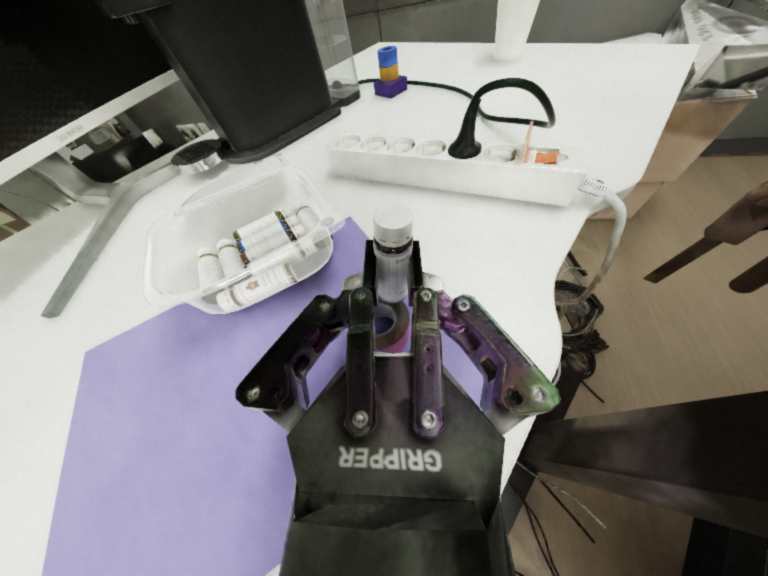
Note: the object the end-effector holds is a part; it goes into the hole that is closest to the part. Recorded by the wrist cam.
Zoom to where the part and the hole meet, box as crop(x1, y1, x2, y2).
crop(320, 200, 480, 360)
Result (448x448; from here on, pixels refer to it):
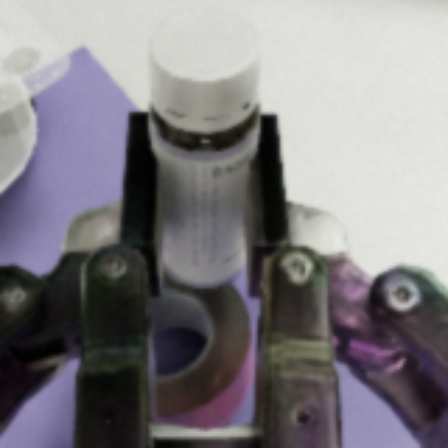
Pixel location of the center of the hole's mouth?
[164, 332]
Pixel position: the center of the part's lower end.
[203, 259]
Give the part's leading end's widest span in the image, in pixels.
82 px
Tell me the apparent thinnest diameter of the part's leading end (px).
69 px
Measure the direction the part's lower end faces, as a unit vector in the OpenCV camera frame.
[0.03, 0.54, 0.84]
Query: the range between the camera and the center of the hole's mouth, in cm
19.6 cm
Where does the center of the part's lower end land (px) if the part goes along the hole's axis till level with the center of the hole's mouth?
[210, 288]
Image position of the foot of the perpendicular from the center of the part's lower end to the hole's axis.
[154, 305]
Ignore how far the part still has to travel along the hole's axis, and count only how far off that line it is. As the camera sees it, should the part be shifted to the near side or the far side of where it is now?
the near side
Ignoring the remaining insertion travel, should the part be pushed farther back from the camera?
No.
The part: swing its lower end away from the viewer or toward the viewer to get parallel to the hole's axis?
Toward
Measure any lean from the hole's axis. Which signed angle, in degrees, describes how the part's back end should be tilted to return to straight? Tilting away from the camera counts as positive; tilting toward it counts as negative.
+2°
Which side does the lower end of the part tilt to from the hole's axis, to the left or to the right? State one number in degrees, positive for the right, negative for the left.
-6
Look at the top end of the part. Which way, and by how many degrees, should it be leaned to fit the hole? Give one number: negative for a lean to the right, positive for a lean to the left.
+6°
